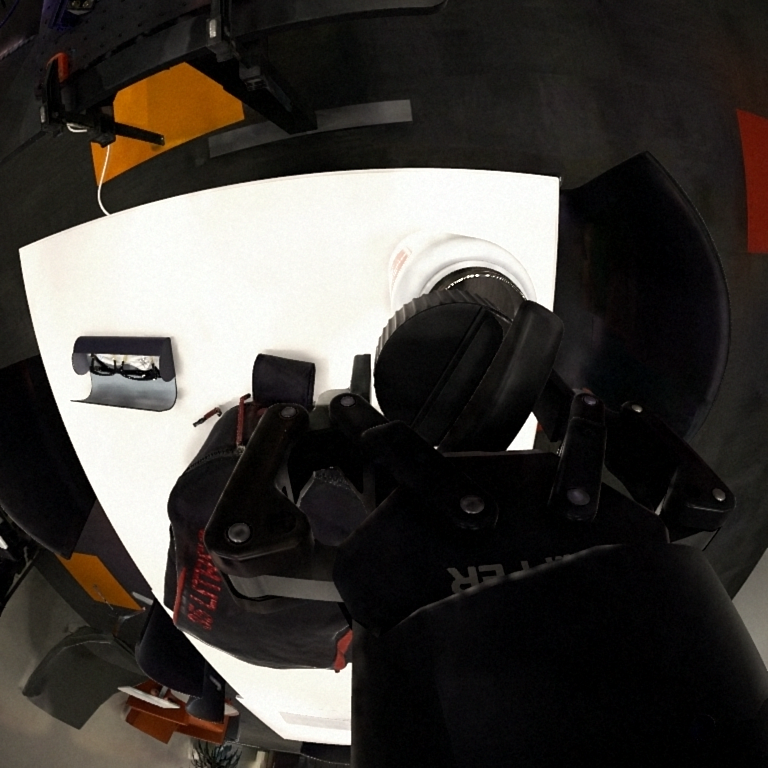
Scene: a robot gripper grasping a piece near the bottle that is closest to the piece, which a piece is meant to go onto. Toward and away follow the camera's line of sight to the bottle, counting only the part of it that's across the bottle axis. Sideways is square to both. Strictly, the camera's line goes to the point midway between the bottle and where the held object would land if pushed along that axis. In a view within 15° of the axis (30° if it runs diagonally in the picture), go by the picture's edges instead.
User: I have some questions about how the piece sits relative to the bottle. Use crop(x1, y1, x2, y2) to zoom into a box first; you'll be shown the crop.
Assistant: crop(280, 160, 630, 510)
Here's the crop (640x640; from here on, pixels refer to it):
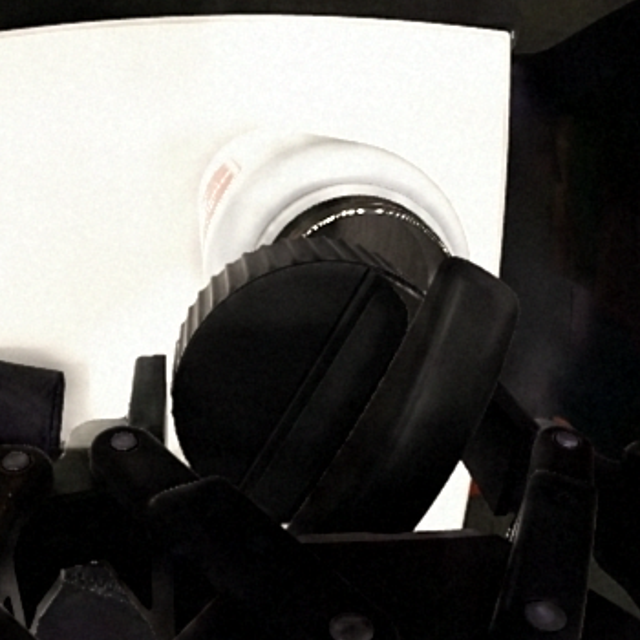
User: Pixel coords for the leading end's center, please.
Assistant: (306, 364)
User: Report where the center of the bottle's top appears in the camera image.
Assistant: (368, 308)
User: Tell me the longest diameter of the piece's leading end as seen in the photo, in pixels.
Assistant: 262
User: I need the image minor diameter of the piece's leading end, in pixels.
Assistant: 236
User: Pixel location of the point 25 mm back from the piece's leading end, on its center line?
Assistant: (324, 411)
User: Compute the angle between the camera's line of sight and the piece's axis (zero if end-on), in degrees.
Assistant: 26.7
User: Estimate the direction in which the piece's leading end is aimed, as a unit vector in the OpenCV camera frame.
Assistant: [-0.02, -0.48, 0.88]
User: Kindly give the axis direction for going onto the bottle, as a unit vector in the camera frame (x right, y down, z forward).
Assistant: [0.01, -0.42, 0.91]
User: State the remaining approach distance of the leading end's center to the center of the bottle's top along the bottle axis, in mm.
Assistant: 18.7 mm
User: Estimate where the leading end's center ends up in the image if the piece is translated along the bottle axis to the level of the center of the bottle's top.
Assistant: (296, 340)
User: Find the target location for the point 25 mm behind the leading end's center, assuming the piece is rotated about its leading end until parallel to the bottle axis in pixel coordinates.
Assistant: (322, 404)
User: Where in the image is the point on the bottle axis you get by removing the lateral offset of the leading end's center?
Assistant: (385, 329)
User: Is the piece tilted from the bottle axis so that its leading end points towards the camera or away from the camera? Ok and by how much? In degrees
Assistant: 4.0° towards
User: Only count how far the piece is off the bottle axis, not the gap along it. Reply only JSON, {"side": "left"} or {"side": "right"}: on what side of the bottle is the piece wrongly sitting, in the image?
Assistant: {"side": "left"}
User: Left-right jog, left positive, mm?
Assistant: -22.1 mm
